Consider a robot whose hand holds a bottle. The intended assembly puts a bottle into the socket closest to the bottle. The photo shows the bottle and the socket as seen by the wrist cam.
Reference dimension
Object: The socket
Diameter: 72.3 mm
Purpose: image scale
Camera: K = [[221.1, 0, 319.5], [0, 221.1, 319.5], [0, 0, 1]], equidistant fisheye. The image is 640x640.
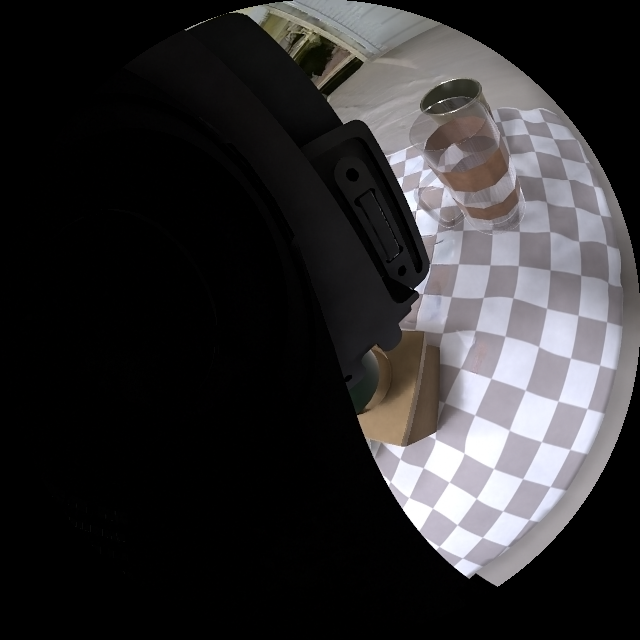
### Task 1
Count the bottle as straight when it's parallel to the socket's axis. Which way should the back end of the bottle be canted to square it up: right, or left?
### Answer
It should be canted right.

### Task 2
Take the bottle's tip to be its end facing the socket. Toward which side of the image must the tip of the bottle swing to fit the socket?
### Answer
Left

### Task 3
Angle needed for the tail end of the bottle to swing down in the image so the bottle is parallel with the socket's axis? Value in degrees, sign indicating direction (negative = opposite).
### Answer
9

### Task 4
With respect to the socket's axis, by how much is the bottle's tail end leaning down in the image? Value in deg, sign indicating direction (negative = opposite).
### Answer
-9

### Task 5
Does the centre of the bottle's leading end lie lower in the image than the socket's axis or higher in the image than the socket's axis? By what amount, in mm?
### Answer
10.7 mm lower

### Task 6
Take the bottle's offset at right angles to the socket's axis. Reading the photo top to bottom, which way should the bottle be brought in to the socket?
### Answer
Toward the top
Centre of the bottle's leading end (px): (337, 380)
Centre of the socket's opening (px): (352, 377)
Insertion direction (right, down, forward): [0.47, 0.51, 0.72]
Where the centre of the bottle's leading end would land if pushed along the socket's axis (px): (349, 388)
